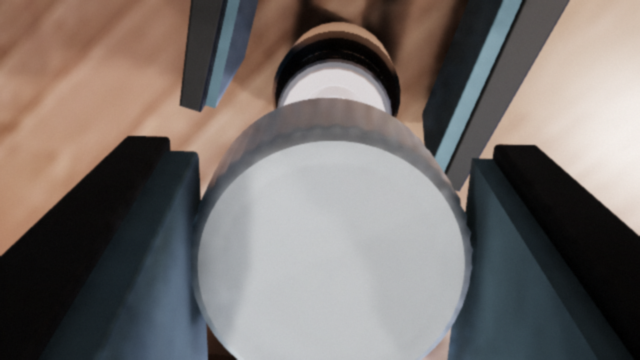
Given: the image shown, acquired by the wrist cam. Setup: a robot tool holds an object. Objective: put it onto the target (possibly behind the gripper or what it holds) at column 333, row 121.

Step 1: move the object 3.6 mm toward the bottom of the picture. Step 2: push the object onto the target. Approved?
Not yet. That move goes the wrong way. Tilt the object's back end 3.2° left, pivoting on its leading end. Move the object 3.6 mm toward the top of the picture. Then guide it straight on.
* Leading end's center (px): x=327, y=214
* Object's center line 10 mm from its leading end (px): x=329, y=247
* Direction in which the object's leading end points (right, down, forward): [-0.02, -0.27, 0.96]
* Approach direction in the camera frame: [0.04, -0.30, 0.95]
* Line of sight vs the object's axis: 18.9°
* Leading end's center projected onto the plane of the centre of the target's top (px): x=333, y=143
